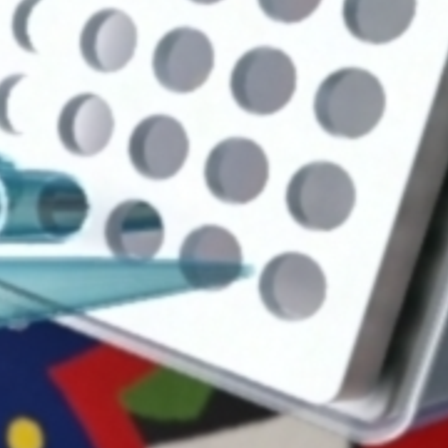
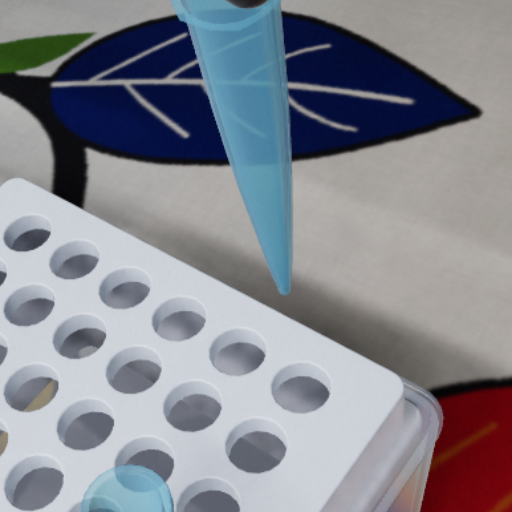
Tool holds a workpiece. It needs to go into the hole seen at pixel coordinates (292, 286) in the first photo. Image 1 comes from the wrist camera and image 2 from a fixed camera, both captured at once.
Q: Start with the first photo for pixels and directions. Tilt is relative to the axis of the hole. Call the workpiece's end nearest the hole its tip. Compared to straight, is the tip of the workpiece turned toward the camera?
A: Yes
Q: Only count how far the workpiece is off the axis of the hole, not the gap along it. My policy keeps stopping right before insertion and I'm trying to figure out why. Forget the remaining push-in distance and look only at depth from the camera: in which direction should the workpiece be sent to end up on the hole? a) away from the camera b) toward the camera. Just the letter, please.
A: a
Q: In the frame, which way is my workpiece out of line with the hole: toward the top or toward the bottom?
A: top
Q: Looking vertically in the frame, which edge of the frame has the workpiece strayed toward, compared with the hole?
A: The top edge
